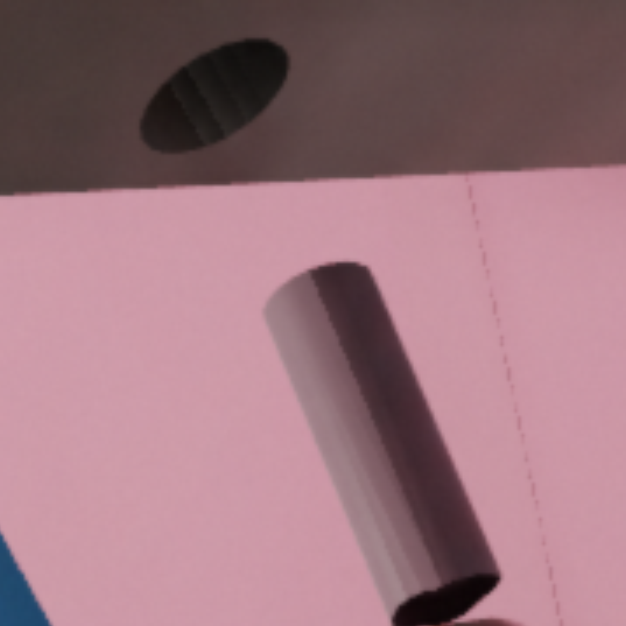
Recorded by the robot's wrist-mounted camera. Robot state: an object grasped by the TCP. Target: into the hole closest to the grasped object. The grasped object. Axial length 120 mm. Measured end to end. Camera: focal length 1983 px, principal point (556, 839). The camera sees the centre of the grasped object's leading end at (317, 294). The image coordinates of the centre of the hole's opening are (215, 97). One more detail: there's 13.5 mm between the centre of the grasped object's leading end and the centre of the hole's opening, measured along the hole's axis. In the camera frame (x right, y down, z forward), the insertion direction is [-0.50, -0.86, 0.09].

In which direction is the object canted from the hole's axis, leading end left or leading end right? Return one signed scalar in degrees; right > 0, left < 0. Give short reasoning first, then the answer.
Leading end at (317, 294)
20 mm back along its center line: (422, 525)
If it were straight, that would be at (449, 522)
The difference has a component of 24.3 px left
At about 13.67 px/mm, that's 24.3 / 13.67 = 1.8 mm
Its tail end leans asin(1.8 / 20) = 5° that way, so its leading end points right
Answer: 5
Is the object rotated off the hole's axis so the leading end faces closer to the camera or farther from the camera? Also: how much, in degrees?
7° farther
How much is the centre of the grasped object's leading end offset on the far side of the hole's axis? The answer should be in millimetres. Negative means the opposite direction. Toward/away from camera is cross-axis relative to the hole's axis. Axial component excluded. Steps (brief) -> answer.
Leading end at (317, 294), hole at (215, 97)
Gap along the axis ≈ 13.5 mm
Pushed straight in, it lands at (231, 144)
Its miss has a component of 48.4 px farther from the camera
Scale that way ≈ 6.59 px/mm
Offset = 48.4 / 6.59 = 7.3 mm
Answer: 7.3
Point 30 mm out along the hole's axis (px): (420, 452)
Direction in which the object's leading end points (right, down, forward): [-0.40, -0.89, 0.21]
